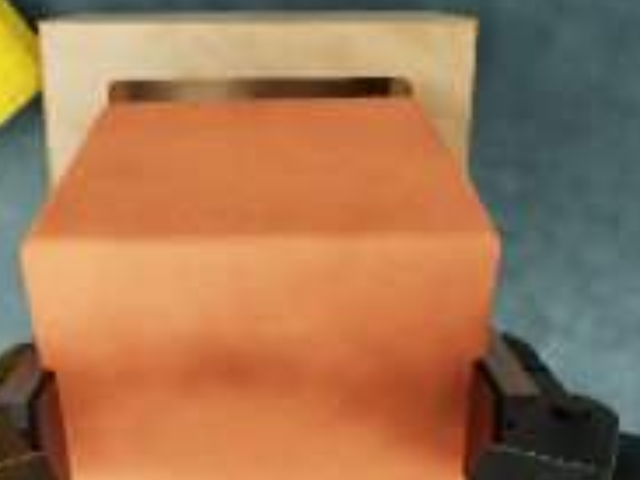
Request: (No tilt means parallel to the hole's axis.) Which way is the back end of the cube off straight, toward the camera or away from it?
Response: Away from the camera, by 9.2°.

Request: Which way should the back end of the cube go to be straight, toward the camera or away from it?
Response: Toward the camera, by 9.2°.
